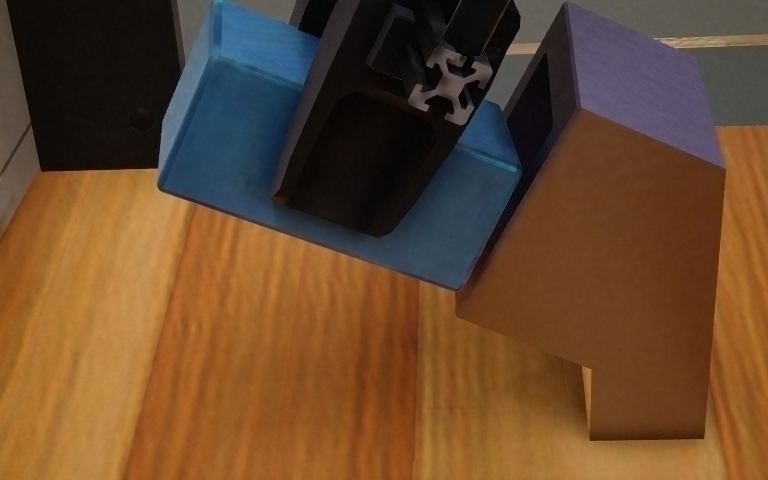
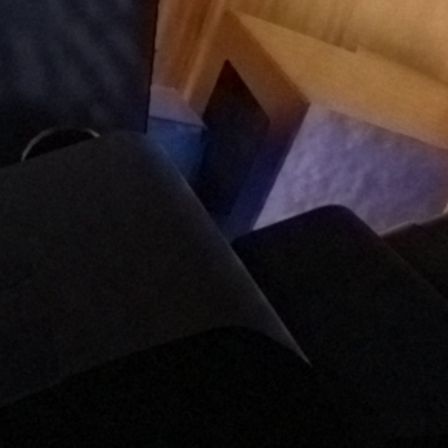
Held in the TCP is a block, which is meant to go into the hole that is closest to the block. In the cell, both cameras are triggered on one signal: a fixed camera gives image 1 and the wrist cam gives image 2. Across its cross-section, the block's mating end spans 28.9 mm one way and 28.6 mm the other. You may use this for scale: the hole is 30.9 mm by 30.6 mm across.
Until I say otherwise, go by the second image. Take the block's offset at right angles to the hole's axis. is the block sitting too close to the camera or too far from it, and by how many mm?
too far from the camera, 10.7 mm
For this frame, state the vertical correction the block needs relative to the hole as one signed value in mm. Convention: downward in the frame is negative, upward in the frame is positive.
+4.4 mm
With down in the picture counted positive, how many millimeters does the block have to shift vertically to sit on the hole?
-4.4 mm
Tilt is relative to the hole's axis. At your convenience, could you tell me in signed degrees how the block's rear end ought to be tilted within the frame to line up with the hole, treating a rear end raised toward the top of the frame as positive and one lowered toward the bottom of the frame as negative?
+5°
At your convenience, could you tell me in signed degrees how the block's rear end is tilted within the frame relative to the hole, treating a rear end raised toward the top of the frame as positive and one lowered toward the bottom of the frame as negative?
-5°
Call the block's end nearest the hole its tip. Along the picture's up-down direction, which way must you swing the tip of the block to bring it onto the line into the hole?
Downward
